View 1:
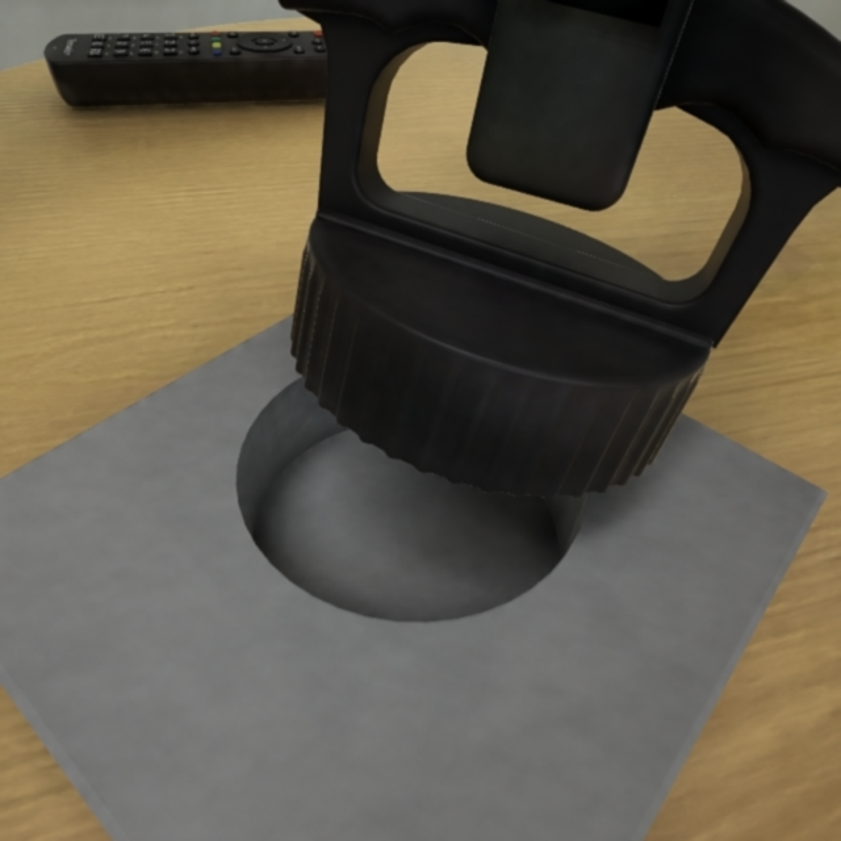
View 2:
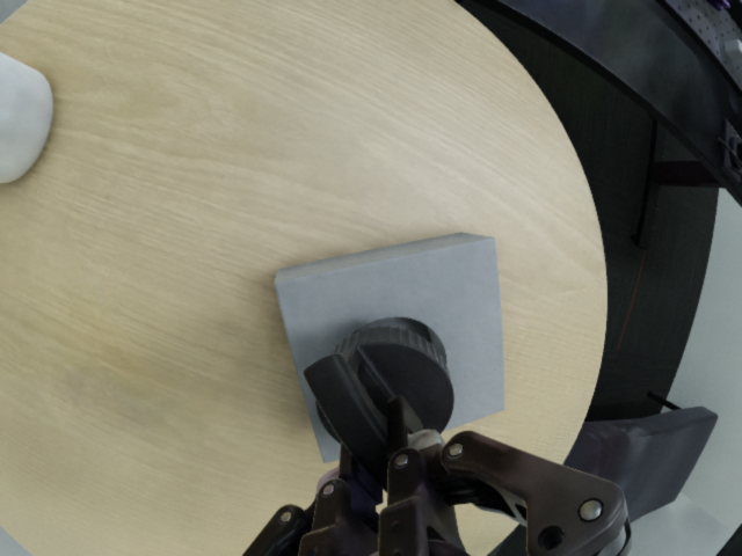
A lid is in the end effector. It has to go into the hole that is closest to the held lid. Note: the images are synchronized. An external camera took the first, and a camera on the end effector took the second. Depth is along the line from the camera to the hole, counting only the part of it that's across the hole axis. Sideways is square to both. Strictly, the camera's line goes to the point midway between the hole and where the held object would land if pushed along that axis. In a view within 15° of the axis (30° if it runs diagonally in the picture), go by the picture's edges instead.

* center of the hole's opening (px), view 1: [414, 461]
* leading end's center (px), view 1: [479, 369]
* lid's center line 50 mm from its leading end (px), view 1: [579, 73]
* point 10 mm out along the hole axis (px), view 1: [417, 428]
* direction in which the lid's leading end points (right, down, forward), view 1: [-0.23, 0.79, 0.57]
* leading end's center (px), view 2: [384, 385]
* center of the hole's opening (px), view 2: [391, 372]
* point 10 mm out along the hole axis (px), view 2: [396, 380]
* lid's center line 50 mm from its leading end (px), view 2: [384, 442]
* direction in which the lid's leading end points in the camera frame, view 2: [0.04, -0.21, 0.98]
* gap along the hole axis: 23.6 mm
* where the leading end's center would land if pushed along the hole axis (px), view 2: [375, 367]
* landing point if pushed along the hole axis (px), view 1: [465, 453]
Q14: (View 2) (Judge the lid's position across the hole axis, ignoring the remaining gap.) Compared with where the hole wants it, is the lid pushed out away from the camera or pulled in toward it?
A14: Pulled in
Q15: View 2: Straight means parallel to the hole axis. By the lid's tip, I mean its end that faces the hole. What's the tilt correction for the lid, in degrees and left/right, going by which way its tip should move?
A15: 13° left
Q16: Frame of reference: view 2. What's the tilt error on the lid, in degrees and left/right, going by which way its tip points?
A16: 13° right
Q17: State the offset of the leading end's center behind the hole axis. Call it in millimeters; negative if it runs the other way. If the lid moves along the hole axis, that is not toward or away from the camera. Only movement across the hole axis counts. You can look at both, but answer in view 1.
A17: +4.1
